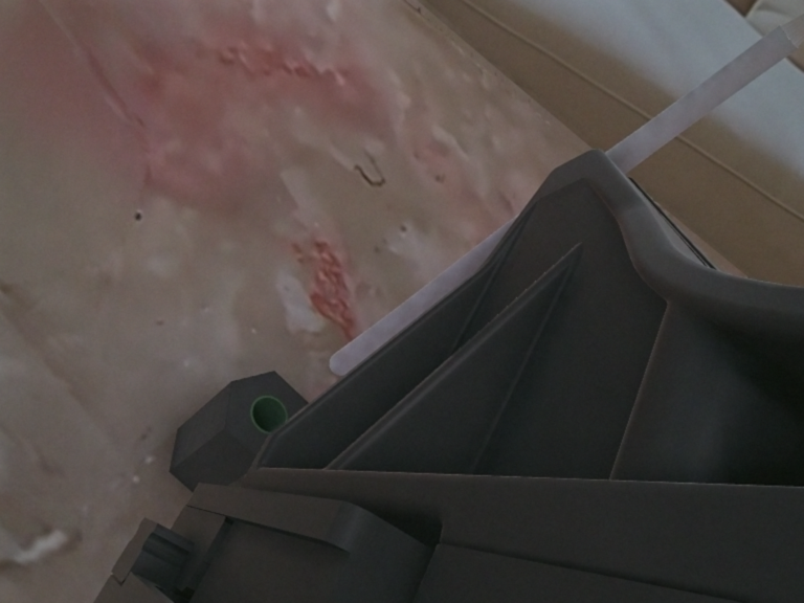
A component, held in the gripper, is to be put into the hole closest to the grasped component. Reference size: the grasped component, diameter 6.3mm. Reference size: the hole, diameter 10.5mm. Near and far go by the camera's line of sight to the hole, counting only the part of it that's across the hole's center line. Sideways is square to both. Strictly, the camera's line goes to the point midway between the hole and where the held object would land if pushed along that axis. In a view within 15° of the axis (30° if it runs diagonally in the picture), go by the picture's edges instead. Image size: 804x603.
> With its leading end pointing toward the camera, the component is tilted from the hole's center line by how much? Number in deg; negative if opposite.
1
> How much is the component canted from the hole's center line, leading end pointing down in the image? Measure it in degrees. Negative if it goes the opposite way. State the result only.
0
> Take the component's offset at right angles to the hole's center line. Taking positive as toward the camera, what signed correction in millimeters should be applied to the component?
+5.3 mm
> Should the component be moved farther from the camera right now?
No
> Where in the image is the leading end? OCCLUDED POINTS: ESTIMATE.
(335, 368)
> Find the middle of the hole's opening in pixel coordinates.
(269, 414)
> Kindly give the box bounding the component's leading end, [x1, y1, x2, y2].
[326, 358, 343, 377]
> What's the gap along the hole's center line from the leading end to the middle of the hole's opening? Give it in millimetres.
30.7 mm
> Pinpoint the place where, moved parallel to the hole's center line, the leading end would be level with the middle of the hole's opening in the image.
(282, 406)
